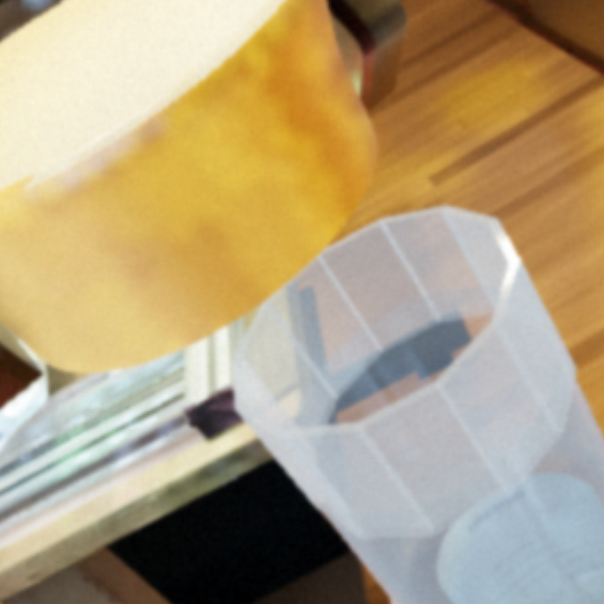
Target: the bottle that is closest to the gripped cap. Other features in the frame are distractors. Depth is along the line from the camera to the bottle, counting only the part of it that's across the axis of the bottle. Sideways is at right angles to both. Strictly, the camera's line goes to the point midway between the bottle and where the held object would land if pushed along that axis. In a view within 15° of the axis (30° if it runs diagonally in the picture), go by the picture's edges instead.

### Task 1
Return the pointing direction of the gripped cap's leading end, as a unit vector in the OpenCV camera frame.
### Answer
[0.41, 0.73, 0.55]
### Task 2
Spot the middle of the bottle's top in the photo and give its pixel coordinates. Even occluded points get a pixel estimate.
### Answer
(369, 310)
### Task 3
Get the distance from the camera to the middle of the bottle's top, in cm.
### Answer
13.1 cm
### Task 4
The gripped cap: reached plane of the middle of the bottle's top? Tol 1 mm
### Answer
No
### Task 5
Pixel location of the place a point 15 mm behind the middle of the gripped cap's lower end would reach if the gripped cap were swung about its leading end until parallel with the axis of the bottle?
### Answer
(126, 122)
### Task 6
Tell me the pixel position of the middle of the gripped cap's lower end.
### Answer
(203, 226)
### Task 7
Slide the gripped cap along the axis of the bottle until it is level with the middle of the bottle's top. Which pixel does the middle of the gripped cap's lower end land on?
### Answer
(298, 355)
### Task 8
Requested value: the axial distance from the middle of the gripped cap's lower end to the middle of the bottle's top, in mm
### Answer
22.1 mm
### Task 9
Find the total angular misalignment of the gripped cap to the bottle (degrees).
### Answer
0°
